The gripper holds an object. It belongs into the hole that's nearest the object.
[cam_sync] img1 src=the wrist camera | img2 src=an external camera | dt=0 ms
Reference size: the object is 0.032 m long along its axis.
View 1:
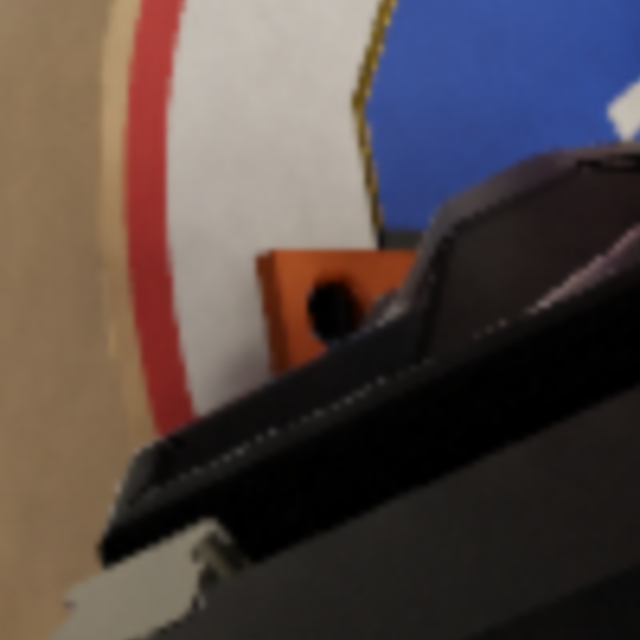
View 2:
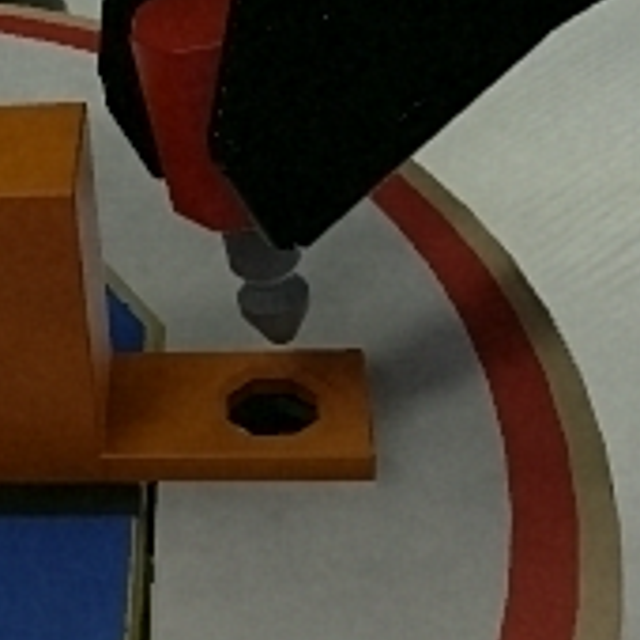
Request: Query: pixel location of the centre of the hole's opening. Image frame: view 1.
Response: (341, 314)
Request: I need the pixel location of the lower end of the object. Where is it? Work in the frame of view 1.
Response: (366, 329)
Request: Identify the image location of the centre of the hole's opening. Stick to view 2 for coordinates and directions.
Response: (272, 399)
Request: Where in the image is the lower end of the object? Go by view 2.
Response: (282, 337)
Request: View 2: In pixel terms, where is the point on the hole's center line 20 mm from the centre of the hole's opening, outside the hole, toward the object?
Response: (263, 198)
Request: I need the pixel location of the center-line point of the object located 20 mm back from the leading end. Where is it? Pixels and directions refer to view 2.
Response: (238, 137)
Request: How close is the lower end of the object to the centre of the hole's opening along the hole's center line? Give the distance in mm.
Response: 4.5 mm
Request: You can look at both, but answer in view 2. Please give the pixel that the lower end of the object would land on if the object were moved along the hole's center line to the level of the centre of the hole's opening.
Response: (284, 379)
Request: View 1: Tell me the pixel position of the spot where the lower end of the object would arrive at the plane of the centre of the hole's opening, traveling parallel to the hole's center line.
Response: (337, 339)
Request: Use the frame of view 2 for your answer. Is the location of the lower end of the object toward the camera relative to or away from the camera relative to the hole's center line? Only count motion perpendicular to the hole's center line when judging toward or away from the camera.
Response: away
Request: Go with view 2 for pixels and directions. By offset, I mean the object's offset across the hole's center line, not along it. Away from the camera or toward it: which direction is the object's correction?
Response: Toward the camera.
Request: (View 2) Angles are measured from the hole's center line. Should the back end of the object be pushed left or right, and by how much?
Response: Right, 8°
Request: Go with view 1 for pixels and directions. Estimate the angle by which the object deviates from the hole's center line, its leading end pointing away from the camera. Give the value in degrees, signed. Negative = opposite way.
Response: -8
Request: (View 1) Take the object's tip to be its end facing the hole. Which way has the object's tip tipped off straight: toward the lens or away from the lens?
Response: Toward the lens, by 8°.
